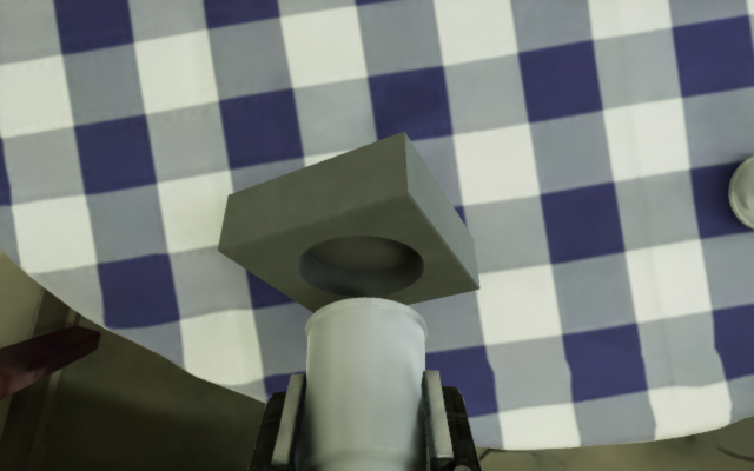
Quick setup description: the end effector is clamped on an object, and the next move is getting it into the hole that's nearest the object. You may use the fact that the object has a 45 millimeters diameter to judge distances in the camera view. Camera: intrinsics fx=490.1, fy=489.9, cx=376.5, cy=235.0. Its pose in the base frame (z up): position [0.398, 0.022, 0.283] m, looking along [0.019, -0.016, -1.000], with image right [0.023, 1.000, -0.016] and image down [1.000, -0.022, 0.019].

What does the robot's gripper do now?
Swing the object's back end 10° away from the viewer, pivoting on its leading end. Shift the object 0.0020 m to the left and 0.0074 m toward the viewer. Then push it straight in.
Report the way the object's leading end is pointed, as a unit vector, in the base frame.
[-0.73, 0.00, -0.69]
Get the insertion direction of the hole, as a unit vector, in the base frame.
[-0.83, 0.00, -0.55]
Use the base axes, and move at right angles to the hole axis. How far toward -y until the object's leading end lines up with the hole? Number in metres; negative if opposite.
0.0017
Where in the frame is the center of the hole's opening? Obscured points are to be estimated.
(361, 269)
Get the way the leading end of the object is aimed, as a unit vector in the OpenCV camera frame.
[-0.01, -0.74, 0.67]
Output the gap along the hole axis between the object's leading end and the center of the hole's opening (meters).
0.0224
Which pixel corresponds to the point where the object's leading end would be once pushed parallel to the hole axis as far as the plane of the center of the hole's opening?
(366, 278)
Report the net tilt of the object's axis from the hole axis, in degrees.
10
